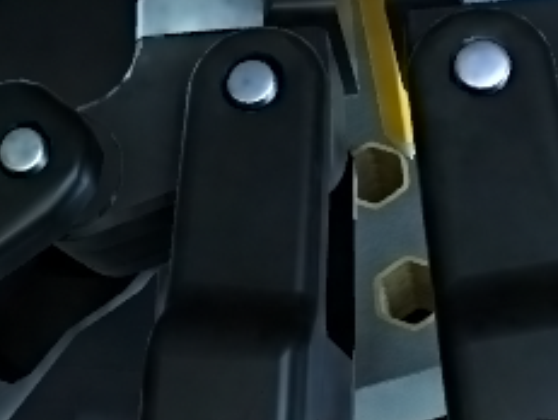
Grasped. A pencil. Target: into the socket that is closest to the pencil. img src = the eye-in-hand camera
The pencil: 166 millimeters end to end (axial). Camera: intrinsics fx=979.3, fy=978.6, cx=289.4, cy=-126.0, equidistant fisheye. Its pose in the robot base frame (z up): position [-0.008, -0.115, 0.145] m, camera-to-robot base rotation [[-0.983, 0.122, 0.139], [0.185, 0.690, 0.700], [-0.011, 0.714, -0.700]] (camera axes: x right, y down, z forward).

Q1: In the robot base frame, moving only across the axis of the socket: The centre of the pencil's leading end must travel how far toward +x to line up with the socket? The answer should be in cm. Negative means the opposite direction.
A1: 0.8
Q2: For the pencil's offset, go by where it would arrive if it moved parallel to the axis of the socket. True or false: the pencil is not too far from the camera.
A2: True
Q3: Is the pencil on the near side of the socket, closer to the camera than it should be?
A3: Yes
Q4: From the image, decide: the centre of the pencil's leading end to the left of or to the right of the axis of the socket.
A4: Right
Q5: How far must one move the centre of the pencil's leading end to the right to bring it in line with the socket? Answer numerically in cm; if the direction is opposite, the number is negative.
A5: -0.7
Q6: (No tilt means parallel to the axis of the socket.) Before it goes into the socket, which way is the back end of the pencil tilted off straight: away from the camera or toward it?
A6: The back end is tilted 3° toward the camera.
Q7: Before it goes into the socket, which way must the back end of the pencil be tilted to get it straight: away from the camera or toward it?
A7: The back end must be tilted 3° away from the camera.
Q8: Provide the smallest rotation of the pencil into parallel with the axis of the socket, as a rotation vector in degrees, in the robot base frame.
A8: [3, 0, 1]
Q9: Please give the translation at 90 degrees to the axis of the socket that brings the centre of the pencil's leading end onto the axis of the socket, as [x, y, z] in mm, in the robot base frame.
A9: [7.6, 0.0, -1.7]
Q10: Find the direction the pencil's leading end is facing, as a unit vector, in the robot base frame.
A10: [0.02, 1.00, -0.04]
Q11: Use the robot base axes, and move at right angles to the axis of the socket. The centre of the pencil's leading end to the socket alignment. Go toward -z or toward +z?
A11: -z
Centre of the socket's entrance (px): x=373, y=174
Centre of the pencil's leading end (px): x=408, y=158
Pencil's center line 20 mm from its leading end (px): x=401, y=108
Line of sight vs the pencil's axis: 25°
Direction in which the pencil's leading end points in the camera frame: [0.16, 0.66, 0.73]
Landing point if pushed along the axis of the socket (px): x=412, y=179
